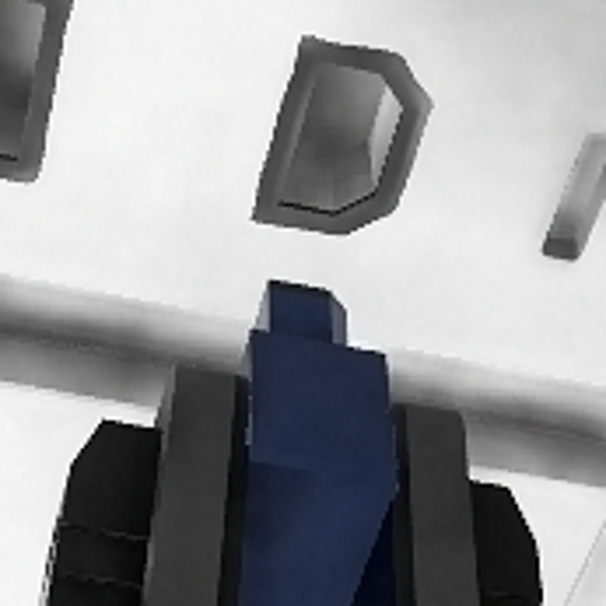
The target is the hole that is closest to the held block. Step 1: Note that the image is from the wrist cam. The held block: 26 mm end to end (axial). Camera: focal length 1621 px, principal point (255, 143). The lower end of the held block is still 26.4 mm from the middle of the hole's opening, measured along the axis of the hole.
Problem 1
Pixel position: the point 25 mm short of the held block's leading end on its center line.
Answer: (292, 552)
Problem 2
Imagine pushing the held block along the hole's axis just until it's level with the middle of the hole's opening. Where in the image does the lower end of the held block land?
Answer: (284, 196)
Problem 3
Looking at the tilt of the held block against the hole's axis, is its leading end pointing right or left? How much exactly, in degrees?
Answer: 0°
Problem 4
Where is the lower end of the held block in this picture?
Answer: (289, 352)
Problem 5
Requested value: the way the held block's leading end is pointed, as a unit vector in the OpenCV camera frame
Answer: [0.01, -0.55, 0.84]
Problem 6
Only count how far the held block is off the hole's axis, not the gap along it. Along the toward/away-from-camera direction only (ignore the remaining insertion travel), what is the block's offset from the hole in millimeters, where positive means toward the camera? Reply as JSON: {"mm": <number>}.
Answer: {"mm": -6.0}
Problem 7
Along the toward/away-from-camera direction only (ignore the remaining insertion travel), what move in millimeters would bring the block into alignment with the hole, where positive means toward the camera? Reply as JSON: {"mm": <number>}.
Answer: {"mm": 6.0}
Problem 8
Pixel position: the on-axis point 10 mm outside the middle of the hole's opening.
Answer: (347, 198)
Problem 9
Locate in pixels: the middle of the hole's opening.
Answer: (343, 145)
